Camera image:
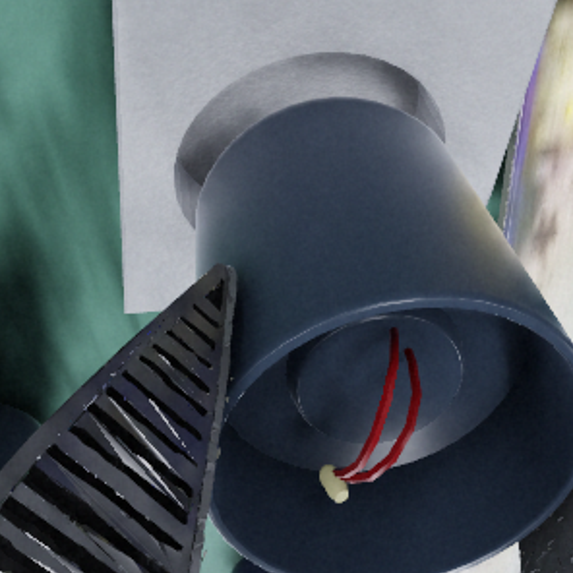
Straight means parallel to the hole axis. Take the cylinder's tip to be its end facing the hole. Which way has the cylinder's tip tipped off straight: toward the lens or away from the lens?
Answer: Away from the lens, by 12°.
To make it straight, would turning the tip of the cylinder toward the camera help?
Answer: Yes
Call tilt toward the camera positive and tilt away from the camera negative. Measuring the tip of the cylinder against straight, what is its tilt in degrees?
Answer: -12°
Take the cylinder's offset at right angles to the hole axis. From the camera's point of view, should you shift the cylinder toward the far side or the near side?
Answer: The near side
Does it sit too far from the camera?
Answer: Yes.
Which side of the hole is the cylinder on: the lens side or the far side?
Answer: the far side
